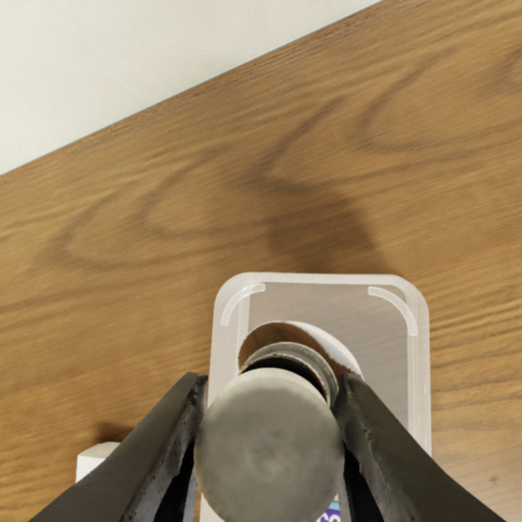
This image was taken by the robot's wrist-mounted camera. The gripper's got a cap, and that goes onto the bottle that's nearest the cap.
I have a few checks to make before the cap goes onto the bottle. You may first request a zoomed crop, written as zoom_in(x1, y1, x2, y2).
zoom_in(120, 220, 410, 510)
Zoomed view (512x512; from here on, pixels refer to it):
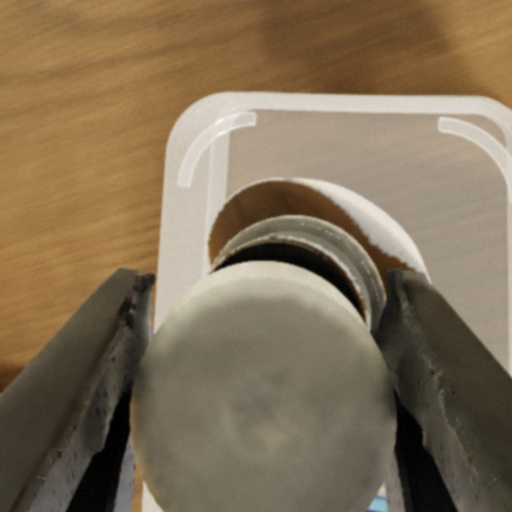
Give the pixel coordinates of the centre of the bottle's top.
(276,329)
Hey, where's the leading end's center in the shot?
(263,379)
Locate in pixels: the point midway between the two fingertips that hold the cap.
(263,302)
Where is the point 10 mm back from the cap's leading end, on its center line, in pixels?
(262,403)
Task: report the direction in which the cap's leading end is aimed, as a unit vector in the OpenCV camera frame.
[0.03, 0.15, 0.99]
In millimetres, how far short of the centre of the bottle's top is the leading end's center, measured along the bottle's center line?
6.4 mm
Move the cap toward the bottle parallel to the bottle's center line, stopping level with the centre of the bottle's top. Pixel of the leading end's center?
(272,366)
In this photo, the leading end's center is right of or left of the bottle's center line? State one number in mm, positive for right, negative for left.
-0.6
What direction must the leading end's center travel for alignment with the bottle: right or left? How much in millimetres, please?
right, 0.6 mm
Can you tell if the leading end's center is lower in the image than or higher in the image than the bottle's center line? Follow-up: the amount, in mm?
lower, 5.1 mm
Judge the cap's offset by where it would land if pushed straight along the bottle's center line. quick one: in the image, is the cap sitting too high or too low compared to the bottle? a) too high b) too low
b
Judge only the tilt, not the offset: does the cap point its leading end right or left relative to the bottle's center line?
left
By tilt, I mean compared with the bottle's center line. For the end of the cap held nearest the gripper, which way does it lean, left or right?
right
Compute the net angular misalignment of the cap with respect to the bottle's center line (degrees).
11°
